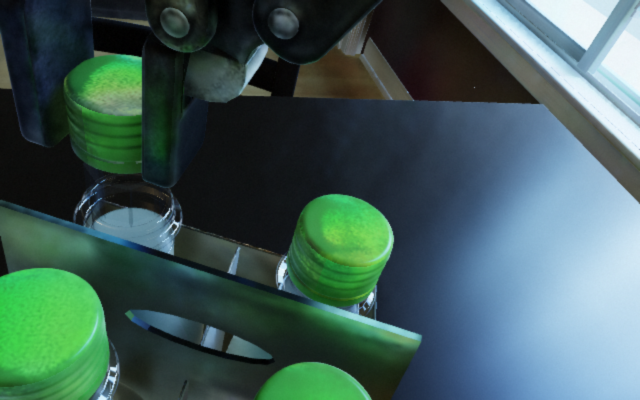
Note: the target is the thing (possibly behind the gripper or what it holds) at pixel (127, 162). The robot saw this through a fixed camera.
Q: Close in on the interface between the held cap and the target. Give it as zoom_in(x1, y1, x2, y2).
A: zoom_in(70, 70, 230, 230)
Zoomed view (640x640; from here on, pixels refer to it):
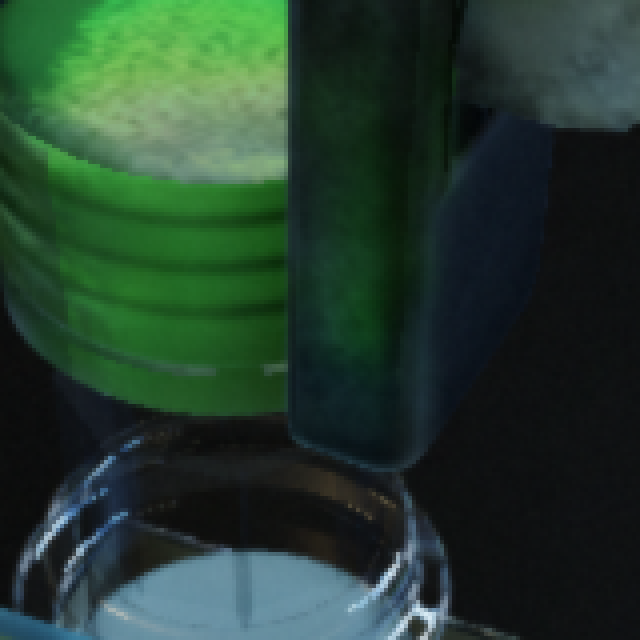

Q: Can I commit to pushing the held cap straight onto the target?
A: Not yet. Move the held cap 2.0 mm nearer to the camera. Then guide it straight on.
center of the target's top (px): (228, 369)
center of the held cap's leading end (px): (229, 282)
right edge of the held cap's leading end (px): (438, 279)
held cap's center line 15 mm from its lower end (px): (216, 82)
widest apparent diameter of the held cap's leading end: 434 px
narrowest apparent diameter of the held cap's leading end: 258 px
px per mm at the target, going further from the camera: 10.2
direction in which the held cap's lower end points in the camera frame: [-0.21, 0.70, 0.68]
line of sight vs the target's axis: 49°
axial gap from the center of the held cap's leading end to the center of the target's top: 5.6 mm
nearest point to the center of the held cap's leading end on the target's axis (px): (224, 302)
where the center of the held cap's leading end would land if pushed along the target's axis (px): (232, 349)
